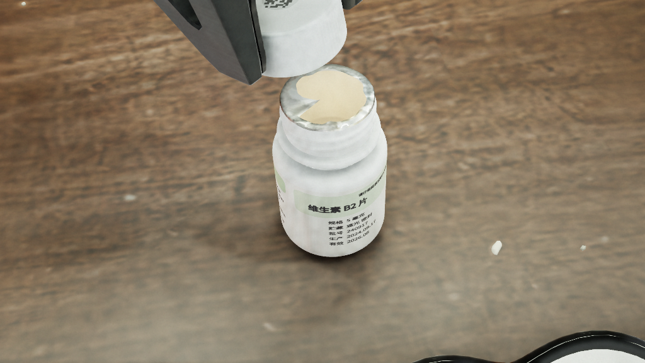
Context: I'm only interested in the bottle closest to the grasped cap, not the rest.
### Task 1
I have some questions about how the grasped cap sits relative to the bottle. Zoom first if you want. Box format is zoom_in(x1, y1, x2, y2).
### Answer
zoom_in(70, 0, 360, 290)
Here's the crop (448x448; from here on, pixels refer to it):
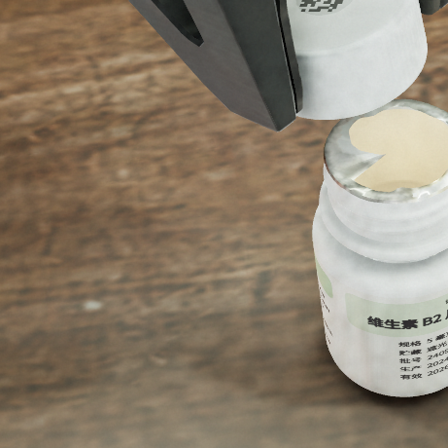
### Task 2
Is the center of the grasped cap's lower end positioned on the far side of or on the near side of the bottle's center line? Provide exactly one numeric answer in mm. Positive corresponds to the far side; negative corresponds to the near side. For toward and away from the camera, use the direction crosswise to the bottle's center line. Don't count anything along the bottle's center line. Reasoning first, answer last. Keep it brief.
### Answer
Bottom at (341, 60), bottle at (396, 147)
Gap along the axis ≈ 12.0 mm
Pushed straight on, it lands at (347, 120)
Its miss has a component of 30.0 px to the far side
Scale that way ≈ 4.47 px/mm
Offset = 30.0 / 4.47 = 6.7 mm
=> +6.7
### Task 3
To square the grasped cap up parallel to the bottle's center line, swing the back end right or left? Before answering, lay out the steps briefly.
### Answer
Bottom at (341, 60)
10 mm back along its center line: (328, 6)
If it were straight, that would be at (336, 4)
The difference has a component of 8.8 px left
At about 7.06 px/mm, that's 8.8 / 7.06 = 1.2 mm
Its back end leans asin(1.2 / 10) = 7° that way, so its bottom points right
=> Right
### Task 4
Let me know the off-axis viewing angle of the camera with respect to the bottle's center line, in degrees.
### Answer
46
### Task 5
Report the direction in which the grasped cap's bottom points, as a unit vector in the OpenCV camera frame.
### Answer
[0.16, 0.62, 0.77]
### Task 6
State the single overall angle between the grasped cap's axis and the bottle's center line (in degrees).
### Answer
7
